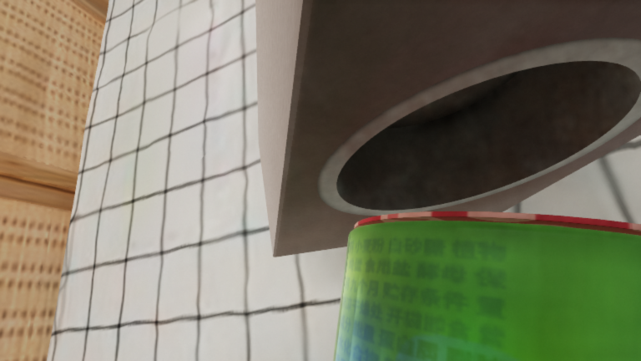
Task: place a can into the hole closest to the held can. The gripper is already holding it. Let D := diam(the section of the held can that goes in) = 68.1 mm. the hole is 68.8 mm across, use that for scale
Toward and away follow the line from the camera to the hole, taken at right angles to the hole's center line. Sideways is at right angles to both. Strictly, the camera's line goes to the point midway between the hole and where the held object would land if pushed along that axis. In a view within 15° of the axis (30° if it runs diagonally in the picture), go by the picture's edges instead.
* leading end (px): (509, 246)
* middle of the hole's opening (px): (471, 160)
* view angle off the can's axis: 82°
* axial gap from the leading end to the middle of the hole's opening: 23 mm
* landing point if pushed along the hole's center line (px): (471, 153)
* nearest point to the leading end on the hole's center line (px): (507, 249)

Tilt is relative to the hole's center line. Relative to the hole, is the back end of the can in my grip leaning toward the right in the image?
No

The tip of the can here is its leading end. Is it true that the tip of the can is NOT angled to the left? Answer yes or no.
yes

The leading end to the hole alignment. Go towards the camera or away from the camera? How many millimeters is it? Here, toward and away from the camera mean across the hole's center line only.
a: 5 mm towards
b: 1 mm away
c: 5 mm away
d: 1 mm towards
c

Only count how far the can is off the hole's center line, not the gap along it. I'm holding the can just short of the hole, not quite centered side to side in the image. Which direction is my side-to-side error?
Rightward.

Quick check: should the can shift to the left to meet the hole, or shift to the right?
It should shift to the left.
